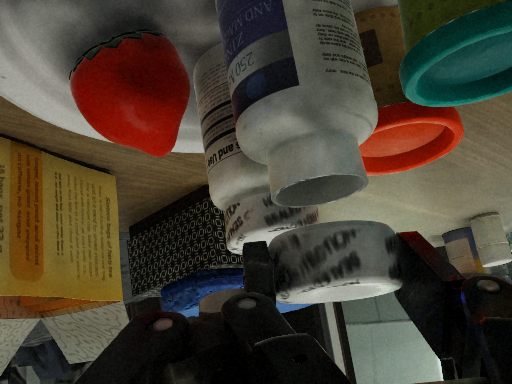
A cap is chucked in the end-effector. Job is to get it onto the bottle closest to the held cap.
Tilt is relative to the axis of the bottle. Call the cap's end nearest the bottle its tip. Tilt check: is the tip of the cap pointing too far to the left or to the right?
right

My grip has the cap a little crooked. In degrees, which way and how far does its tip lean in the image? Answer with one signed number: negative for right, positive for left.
-4°
